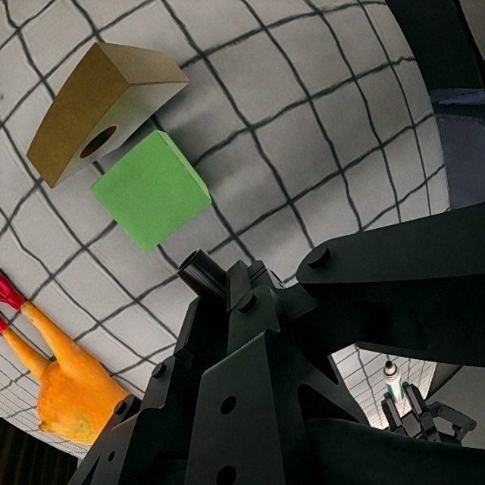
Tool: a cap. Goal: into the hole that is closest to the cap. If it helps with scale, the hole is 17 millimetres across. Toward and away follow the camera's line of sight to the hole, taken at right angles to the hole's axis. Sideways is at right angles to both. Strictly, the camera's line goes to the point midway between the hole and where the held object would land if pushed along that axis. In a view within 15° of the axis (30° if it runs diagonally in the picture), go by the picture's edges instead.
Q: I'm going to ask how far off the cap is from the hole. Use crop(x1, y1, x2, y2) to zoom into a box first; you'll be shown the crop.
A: crop(10, 50, 310, 350)
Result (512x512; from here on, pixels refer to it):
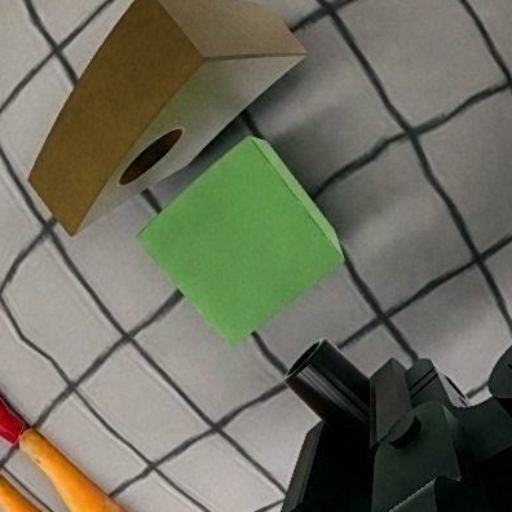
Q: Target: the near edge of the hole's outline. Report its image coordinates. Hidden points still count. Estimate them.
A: [145, 148]
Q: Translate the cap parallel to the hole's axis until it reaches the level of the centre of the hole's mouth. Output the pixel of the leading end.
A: [133, 165]
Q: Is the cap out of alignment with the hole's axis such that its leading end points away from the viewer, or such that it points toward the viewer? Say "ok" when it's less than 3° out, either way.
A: Away
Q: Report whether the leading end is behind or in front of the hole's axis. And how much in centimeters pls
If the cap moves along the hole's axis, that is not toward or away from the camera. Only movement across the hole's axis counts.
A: In front, 0.46 cm
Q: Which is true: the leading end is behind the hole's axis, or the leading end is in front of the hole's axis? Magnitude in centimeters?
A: In front, 0.46 cm
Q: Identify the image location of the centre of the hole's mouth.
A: [150, 157]
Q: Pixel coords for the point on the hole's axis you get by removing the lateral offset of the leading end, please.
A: [310, 341]
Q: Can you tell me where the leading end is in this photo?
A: [303, 358]
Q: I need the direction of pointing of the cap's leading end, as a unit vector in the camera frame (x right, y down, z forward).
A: [-0.67, -0.70, -0.23]
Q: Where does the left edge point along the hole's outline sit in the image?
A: [120, 185]
